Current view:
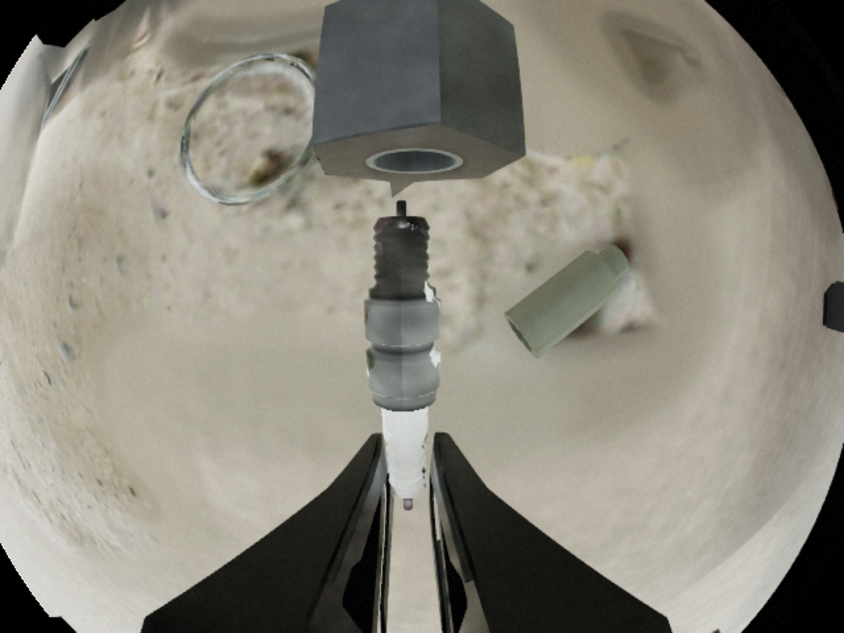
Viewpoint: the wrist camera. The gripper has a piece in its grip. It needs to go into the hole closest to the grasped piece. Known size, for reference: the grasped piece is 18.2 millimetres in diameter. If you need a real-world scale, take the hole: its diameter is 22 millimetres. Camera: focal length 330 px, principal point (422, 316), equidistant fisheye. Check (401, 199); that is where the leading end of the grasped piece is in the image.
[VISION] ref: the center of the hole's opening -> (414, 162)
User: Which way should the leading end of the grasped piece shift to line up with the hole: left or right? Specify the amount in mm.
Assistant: 3.3 mm right
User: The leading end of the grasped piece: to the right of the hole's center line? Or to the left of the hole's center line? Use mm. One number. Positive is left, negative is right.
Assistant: +3.3
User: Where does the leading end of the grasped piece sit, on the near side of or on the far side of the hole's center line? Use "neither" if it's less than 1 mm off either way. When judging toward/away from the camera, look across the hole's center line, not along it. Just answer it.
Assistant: near side
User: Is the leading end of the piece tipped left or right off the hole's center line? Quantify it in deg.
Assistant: 0°
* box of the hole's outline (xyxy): [373, 150, 455, 171]
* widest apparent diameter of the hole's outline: 82 px
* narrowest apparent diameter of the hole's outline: 21 px
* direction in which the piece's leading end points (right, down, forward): [0.00, -0.98, -0.20]
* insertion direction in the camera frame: [-0.01, -0.98, -0.20]
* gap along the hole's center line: 12.1 mm
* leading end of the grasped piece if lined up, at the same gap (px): (414, 205)
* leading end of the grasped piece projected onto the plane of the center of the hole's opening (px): (401, 150)
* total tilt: 0°
